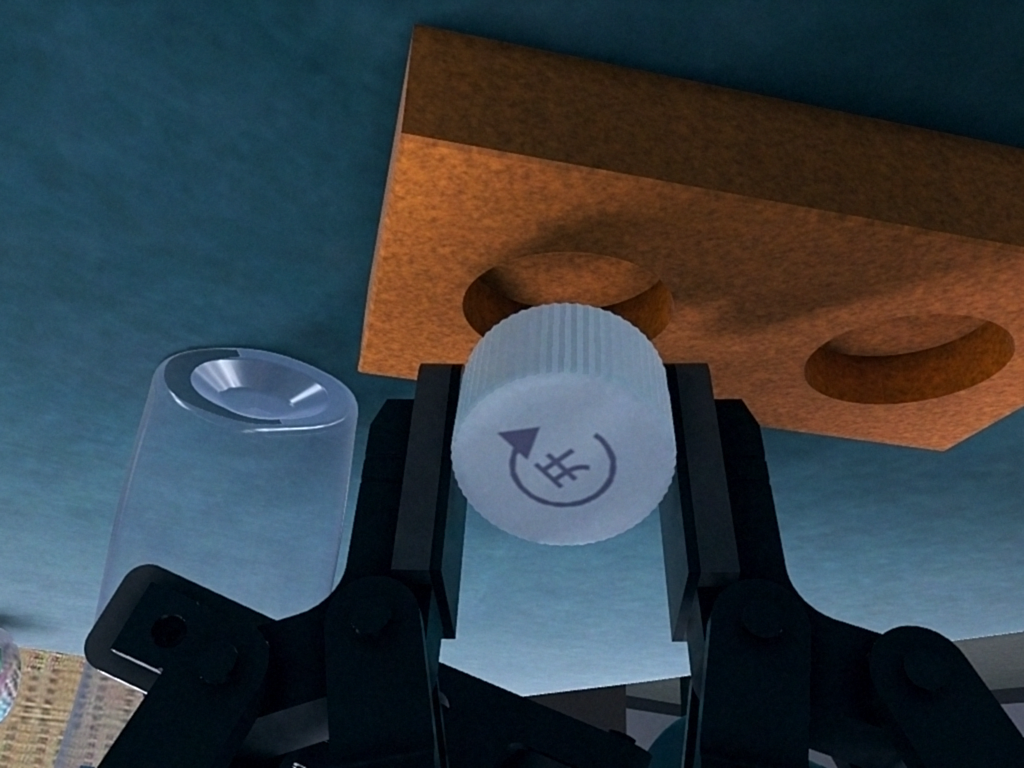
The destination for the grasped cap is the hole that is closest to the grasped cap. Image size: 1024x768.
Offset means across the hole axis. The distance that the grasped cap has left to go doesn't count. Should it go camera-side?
No.
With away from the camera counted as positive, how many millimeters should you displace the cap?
8.8 mm
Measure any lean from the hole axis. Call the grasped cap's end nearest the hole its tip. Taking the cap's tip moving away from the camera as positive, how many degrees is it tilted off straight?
31°
